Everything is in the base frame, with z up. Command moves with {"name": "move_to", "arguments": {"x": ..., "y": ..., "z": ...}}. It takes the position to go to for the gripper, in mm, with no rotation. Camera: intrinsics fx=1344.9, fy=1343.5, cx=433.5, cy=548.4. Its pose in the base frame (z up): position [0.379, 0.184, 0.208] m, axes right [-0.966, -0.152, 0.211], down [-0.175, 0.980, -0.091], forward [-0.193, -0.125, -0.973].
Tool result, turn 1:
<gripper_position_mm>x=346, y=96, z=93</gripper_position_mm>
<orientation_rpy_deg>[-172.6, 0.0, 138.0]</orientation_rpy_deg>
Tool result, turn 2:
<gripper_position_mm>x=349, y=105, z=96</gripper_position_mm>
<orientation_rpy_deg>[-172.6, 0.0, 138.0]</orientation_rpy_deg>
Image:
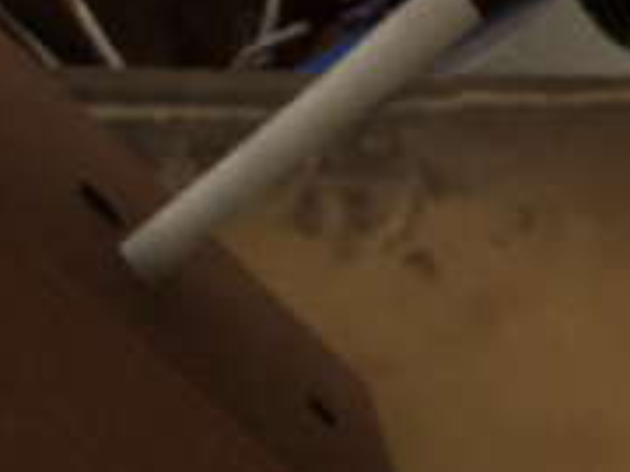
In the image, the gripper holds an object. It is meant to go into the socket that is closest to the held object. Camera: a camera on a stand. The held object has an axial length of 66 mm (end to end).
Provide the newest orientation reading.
[-172.6, 0.0, 138.0]

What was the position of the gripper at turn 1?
x=346, y=96, z=93

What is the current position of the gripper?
x=349, y=105, z=96
